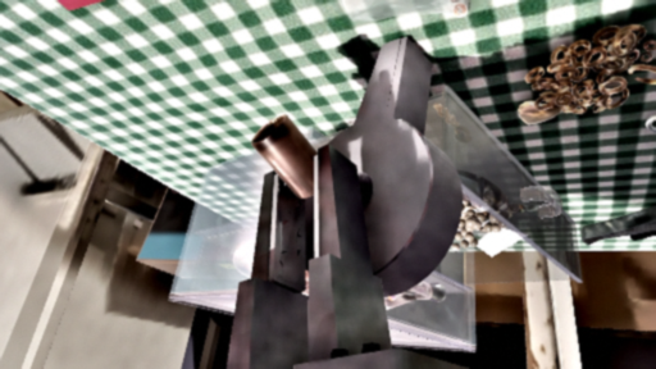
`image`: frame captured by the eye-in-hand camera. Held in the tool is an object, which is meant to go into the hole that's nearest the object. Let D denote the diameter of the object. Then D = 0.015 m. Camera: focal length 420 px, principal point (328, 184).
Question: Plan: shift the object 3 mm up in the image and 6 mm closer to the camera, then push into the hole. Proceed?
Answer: No. Tilt the object's tail end 19° down in the image and 13° closer to the camera, pivoting on its leading end. Then make that move, and guide it straight in.

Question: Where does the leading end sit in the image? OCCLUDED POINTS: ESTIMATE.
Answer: (315, 184)

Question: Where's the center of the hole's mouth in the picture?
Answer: (352, 195)

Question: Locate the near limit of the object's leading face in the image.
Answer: (325, 188)

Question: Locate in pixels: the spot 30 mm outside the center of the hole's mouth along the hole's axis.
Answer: (290, 160)

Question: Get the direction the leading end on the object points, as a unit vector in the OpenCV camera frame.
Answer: [0.58, 0.70, 0.42]

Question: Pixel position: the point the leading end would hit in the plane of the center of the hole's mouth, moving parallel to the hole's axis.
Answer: (338, 196)

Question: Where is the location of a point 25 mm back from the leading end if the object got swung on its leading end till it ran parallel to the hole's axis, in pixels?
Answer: (259, 153)
